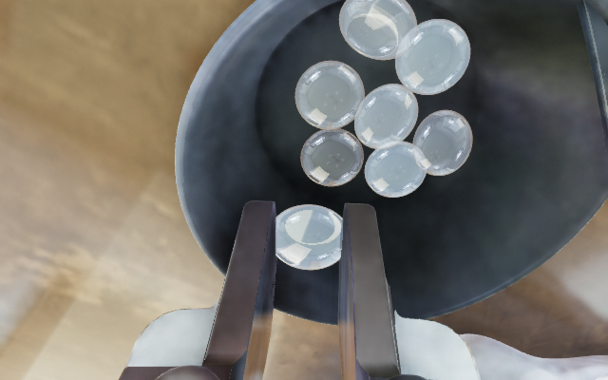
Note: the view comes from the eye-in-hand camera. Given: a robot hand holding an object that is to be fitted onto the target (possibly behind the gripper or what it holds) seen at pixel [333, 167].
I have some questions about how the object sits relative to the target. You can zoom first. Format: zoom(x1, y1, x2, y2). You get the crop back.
zoom(270, 130, 420, 280)
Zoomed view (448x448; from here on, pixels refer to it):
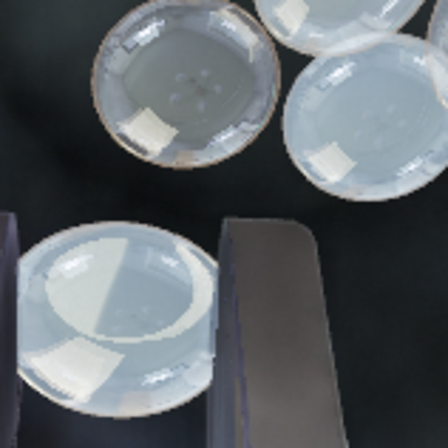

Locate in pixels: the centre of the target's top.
(190, 110)

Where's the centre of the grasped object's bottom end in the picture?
(119, 289)

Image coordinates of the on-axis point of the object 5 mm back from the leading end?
(117, 336)

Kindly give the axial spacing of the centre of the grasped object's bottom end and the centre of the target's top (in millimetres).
24.1

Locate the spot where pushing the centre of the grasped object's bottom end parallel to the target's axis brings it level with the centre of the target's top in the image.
(114, 137)

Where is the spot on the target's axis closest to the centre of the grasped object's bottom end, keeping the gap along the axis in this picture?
(212, 259)

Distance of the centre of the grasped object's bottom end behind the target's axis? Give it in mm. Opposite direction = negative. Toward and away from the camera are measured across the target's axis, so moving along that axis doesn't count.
2.2

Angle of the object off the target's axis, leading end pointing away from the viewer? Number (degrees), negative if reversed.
-8

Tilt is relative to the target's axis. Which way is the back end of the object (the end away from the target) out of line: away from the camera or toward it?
Away from the camera

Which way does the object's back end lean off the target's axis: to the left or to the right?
left

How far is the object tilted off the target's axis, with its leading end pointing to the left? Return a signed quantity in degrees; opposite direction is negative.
-4
